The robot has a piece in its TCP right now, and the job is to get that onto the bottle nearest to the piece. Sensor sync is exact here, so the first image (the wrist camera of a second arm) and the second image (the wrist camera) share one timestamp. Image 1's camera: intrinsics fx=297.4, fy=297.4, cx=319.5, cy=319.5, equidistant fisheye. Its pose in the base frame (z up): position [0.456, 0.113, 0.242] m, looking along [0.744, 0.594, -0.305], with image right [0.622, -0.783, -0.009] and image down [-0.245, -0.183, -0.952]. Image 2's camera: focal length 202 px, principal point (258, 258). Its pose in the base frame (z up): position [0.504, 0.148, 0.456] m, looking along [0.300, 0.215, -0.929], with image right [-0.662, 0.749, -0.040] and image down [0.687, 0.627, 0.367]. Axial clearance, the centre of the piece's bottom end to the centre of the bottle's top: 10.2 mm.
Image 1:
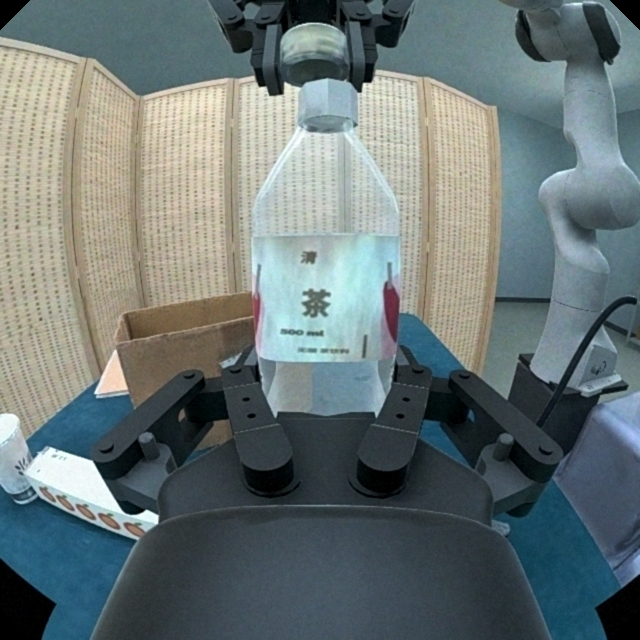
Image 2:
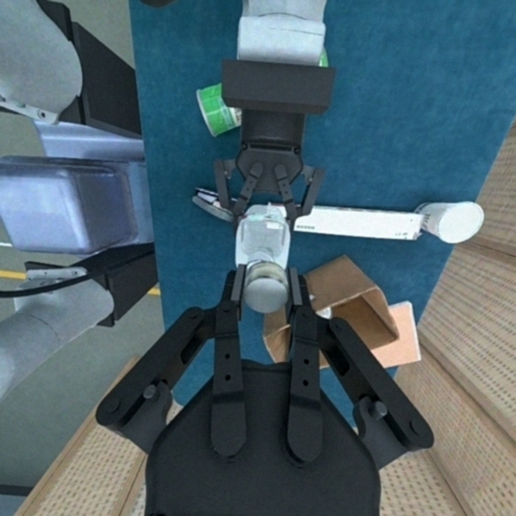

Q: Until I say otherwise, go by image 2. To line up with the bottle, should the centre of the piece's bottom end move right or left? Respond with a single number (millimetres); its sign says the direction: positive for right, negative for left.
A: -5.8

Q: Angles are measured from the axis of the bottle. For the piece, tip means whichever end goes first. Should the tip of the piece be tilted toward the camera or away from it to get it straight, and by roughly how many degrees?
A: Away from the camera, 3.0°

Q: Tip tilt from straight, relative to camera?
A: 3.0° toward the camera.

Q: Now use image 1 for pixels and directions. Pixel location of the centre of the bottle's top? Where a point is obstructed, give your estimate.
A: (327, 91)

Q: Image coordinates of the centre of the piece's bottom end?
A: (314, 73)

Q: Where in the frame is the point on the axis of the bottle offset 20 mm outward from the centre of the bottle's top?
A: (327, 57)

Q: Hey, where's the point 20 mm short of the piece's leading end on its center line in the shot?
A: (313, 42)

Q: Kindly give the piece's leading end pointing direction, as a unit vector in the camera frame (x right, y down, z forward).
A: [0.03, 0.97, 0.25]

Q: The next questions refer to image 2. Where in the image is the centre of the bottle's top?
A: (258, 273)

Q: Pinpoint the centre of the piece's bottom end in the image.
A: (265, 279)

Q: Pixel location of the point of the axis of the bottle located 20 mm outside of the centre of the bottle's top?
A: (257, 285)

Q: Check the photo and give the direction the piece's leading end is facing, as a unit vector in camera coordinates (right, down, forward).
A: [0.03, -0.42, 0.91]

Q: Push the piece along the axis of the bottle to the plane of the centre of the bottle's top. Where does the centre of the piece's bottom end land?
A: (265, 273)

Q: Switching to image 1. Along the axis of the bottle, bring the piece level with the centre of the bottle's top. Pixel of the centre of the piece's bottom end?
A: (314, 91)
